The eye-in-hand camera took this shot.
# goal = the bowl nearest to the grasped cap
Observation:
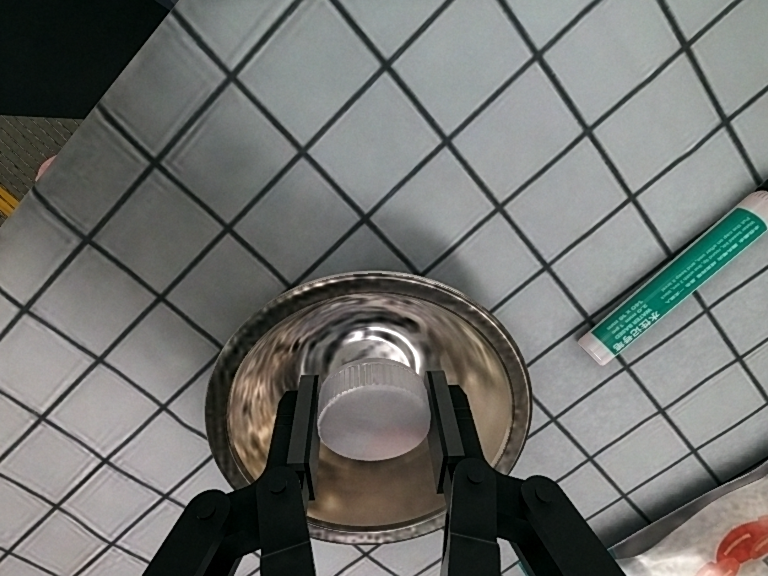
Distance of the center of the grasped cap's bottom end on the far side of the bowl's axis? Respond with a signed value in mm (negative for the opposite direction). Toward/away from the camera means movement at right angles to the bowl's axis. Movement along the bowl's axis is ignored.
-18
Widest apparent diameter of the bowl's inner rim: 294 px
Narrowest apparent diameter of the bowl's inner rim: 243 px
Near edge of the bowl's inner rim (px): [366, 287]
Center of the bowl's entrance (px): [374, 425]
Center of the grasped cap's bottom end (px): [372, 396]
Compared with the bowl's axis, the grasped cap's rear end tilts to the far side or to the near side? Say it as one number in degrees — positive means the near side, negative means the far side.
-13
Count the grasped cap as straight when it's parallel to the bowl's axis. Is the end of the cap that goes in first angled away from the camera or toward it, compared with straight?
toward
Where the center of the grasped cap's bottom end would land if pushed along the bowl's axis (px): [372, 388]
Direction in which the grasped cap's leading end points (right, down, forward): [-0.06, -0.56, 0.83]
